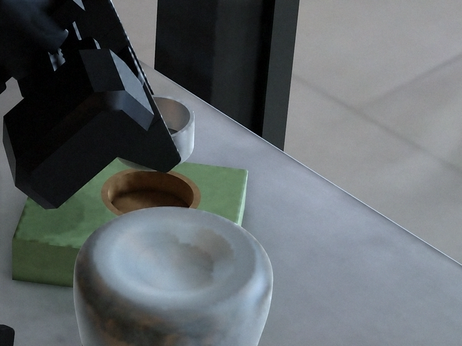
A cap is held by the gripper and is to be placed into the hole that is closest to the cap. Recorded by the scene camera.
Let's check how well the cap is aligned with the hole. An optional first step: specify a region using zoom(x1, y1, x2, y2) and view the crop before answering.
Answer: zoom(10, 110, 190, 290)
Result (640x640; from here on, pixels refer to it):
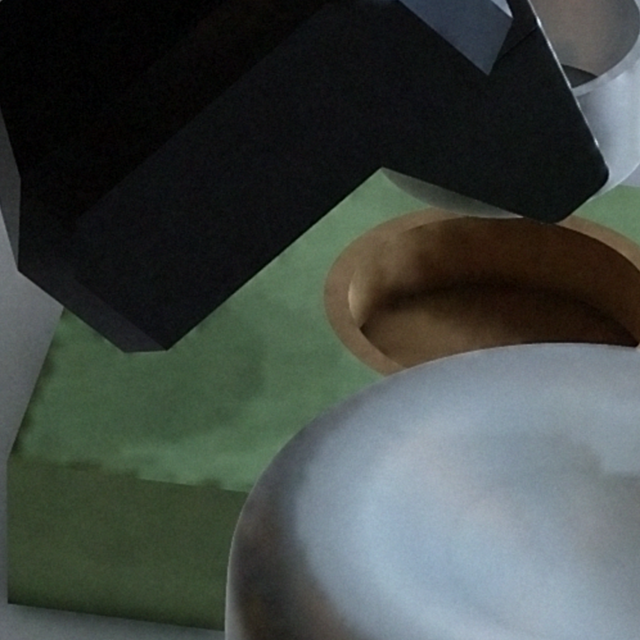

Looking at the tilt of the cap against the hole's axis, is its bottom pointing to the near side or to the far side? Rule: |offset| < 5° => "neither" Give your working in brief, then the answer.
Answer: Bottom at [511, 142]
10 mm back along its center line: [508, 82]
If it were straight, that would be at [514, 81]
The difference has a component of 1.3 px to the near side
At about 4.17 px/mm, that's 1.3 / 4.17 = 0.3 mm
Its top leans asin(0.3 / 10) = 2° that way, so its bottom points to the far side
Final answer: neither

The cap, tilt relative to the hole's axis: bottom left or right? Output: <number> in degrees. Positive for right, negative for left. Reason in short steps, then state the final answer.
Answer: Bottom at [511, 142]
10 mm back along its center line: [508, 82]
If it were straight, that would be at [514, 81]
The difference has a component of 6.5 px left
At about 7.49 px/mm, that's 6.5 / 7.49 = 0.9 mm
Its top leans asin(0.9 / 10) = 5° that way, so its bottom points right
Final answer: 5

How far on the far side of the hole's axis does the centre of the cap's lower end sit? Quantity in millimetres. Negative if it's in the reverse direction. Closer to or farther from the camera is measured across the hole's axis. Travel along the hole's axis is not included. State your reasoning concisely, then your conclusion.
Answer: Bottom at [511, 142], hole at [501, 300]
Gap along the axis ≈ 26.6 mm
Pushed straight in, it lands at [503, 301]
Its miss has a component of 1.0 px to the near side
Scale that way ≈ 4.28 px/mm
Offset = 1.0 / 4.28 = 0.2 mm
Final answer: -0.2
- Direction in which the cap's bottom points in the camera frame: [0.02, 0.80, 0.60]
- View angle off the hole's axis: 54°
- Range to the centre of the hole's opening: 84.8 cm
